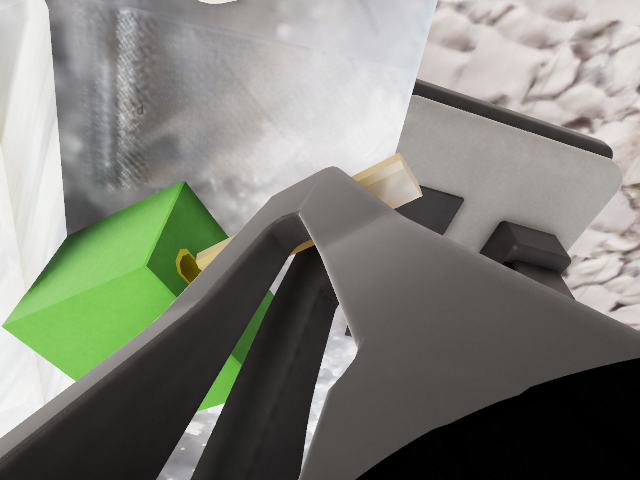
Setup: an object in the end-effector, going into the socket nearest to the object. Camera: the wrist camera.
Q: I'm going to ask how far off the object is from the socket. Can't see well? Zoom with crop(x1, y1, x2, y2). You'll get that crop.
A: crop(160, 240, 260, 340)
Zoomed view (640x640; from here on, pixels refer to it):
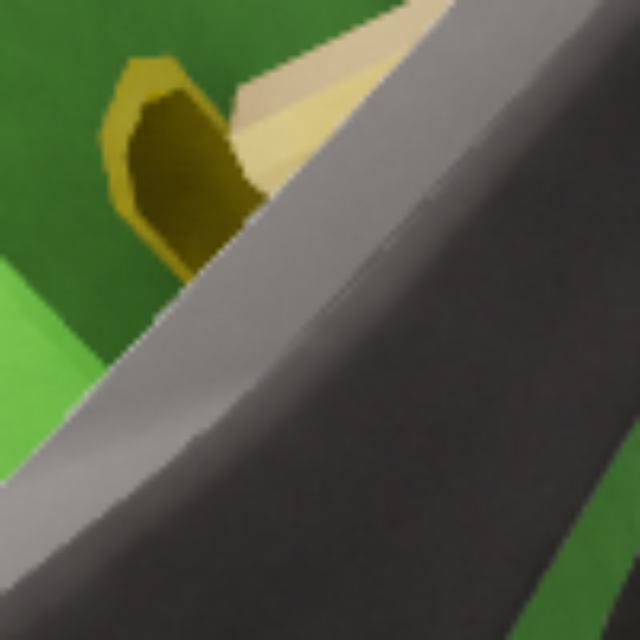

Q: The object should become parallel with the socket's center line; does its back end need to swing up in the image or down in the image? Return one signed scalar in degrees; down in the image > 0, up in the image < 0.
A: 3

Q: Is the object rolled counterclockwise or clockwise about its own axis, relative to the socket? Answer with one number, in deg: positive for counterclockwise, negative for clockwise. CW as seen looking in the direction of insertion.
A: 9

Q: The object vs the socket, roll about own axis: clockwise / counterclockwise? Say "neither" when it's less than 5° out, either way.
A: counterclockwise

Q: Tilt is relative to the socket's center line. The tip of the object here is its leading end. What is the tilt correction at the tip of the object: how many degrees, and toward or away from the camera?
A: 5° toward the camera

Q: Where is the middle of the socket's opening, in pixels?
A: (243, 242)

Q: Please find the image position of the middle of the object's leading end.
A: (334, 191)

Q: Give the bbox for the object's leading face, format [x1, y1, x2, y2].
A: [231, 85, 430, 295]

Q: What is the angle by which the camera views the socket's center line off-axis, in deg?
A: 59°

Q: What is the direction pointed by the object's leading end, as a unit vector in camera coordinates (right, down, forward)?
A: [-0.85, 0.39, 0.36]

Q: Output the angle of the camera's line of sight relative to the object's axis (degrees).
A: 56°

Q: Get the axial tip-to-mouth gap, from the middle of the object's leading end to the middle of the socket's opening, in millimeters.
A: 4 mm

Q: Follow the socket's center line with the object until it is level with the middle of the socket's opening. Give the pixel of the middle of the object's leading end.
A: (243, 227)

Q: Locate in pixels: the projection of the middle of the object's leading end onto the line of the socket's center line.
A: (335, 205)
